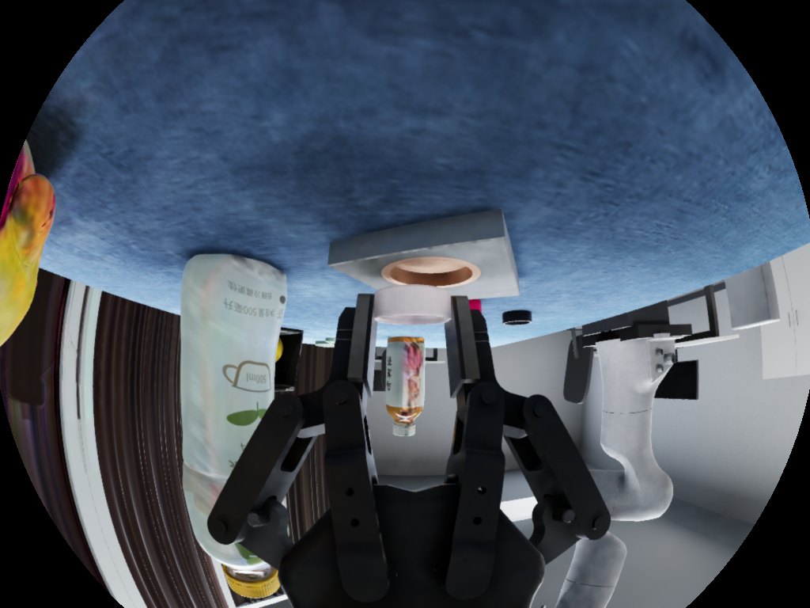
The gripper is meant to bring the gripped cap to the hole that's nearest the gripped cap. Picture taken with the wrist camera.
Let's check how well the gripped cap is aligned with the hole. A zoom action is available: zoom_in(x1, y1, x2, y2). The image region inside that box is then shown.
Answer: zoom_in(270, 180, 510, 420)
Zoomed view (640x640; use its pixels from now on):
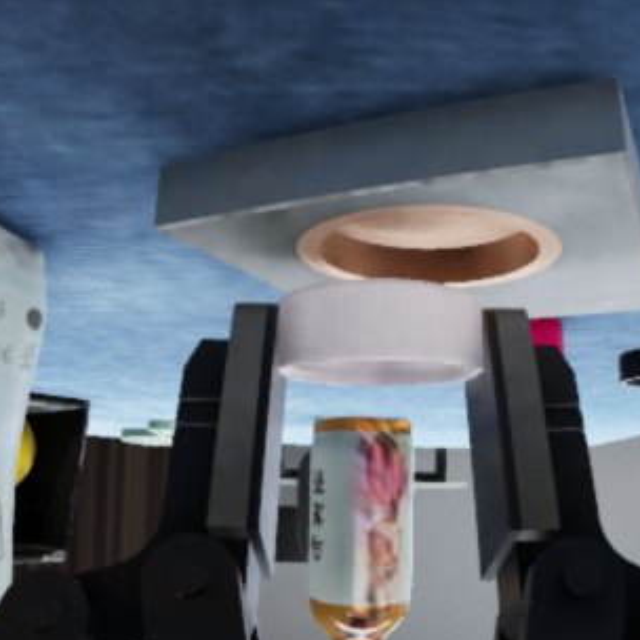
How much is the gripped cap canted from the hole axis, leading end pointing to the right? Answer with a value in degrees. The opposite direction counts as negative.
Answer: -1
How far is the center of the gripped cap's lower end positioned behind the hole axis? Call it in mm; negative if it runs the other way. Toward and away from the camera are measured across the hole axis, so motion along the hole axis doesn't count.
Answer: -3
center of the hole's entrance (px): (429, 253)
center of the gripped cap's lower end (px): (379, 301)
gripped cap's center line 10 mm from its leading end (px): (379, 364)
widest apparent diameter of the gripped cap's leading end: 204 px
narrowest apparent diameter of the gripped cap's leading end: 46 px
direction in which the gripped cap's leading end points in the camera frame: [0.01, -0.98, 0.19]
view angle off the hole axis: 72°
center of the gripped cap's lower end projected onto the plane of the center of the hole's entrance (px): (380, 247)
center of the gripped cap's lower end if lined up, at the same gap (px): (429, 307)
